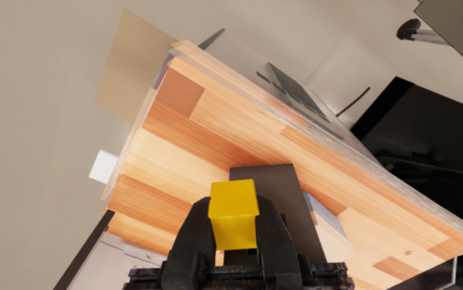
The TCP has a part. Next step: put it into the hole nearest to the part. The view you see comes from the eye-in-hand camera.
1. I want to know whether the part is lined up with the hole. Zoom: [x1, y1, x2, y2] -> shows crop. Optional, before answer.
[150, 80, 360, 290]
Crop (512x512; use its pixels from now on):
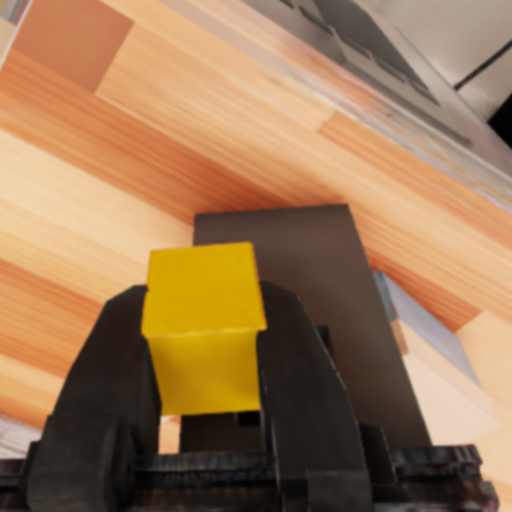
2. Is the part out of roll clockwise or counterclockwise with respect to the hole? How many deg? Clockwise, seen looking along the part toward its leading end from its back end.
Counterclockwise, 2.5°
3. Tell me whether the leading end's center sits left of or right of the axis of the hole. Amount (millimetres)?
Left, 19.4 mm
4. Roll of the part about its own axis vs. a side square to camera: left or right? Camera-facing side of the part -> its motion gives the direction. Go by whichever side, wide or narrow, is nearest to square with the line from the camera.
Left
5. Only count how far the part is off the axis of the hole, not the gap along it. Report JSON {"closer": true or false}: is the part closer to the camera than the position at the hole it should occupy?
{"closer": false}
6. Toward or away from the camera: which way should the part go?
Toward the camera
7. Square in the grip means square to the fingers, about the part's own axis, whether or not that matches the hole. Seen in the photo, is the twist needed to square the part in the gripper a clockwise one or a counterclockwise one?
It's a clockwise twist.
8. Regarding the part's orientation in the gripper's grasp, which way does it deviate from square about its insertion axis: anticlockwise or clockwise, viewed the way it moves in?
Anticlockwise
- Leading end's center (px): (212, 363)
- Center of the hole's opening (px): (285, 371)
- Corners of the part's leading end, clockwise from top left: (164, 324), (258, 317), (271, 410), (158, 418)
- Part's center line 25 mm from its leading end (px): (203, 296)
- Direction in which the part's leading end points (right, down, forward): [0.10, 0.86, 0.50]
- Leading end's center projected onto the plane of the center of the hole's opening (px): (214, 373)
